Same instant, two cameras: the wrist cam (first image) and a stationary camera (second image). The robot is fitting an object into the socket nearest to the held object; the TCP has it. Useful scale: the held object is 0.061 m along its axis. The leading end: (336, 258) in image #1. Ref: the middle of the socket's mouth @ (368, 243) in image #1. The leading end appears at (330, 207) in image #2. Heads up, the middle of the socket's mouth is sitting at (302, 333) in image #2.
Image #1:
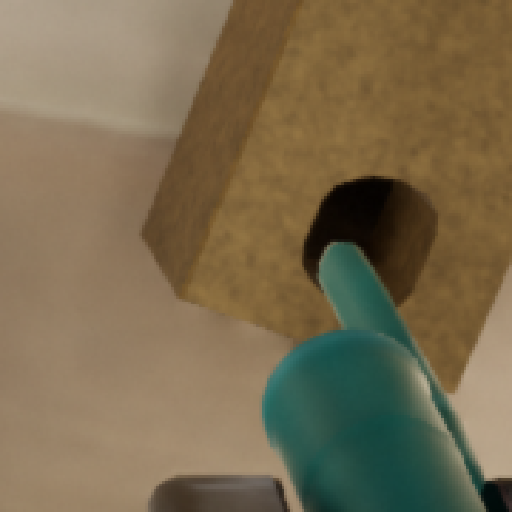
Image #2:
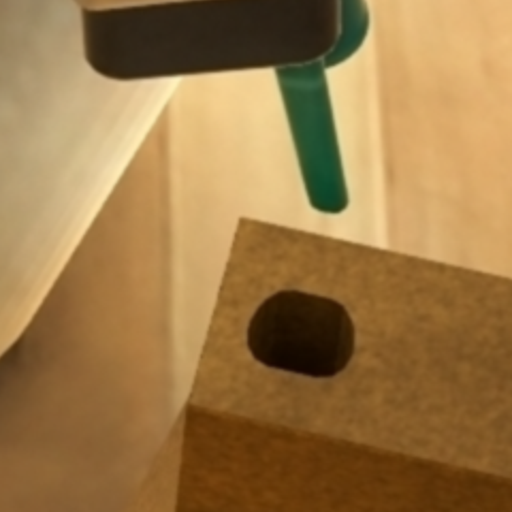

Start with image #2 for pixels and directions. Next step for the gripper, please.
Swing the object's rear end 10 deg right and 3 deg away from the camera, pivoting on its leading end. Move the object 5.5 mm towards the camera. Then slide it straight in.
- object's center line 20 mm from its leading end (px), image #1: (406, 401)
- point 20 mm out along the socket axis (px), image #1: (437, 321)
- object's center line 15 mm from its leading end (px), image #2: (312, 118)
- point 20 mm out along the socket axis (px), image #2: (318, 212)
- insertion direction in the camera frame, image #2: [-0.05, 0.57, 0.82]
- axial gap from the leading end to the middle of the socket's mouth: 12.8 mm
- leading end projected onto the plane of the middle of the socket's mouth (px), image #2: (320, 284)
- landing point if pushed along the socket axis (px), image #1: (298, 211)
